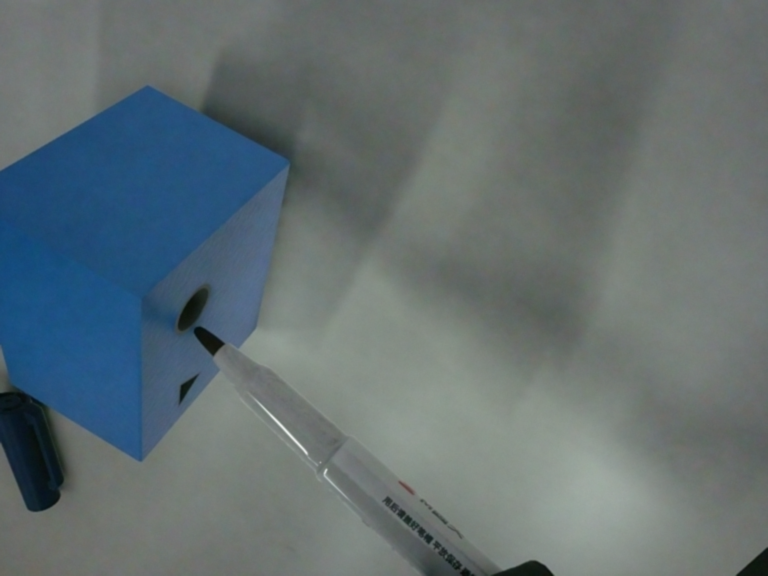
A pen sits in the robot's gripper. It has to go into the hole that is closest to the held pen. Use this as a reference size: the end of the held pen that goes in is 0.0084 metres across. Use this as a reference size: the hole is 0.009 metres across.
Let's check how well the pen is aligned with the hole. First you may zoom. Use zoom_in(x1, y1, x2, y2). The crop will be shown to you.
zoom_in(100, 260, 330, 490)
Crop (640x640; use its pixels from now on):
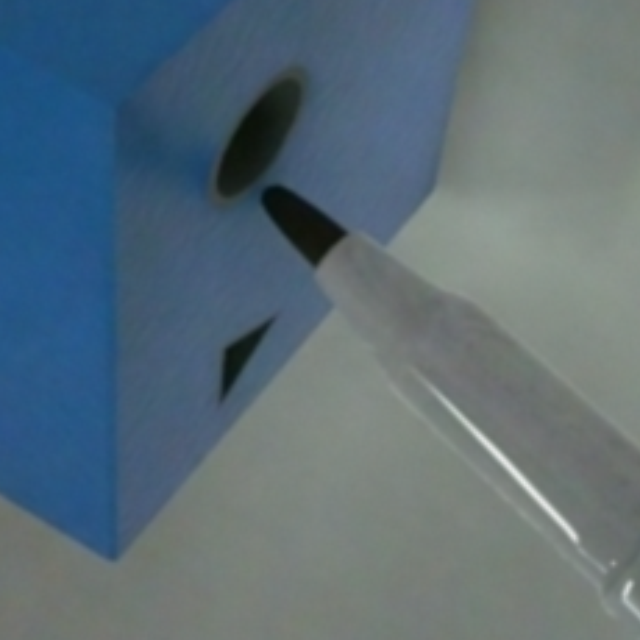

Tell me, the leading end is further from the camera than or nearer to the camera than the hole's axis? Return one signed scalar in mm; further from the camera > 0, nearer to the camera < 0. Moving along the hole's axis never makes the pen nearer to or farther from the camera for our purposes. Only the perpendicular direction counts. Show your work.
Leading end at [265, 189], hole at [259, 137]
Gap along the axis ≈ 0.2 mm
Pushed straight in, it lands at [263, 188]
Its miss has a component of 30.6 px further from the camera
Scale that way ≈ 4.93 px/mm
Offset = 30.6 / 4.93 = 6.2 mm
So: 6.2

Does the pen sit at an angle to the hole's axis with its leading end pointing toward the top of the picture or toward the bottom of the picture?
Up

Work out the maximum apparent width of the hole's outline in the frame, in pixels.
139 px

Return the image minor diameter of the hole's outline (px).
47 px

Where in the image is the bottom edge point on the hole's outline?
[222, 197]

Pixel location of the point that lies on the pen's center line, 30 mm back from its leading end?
[584, 483]

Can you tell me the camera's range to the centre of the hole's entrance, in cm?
12.5 cm

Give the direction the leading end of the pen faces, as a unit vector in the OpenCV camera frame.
[-0.75, -0.64, 0.14]
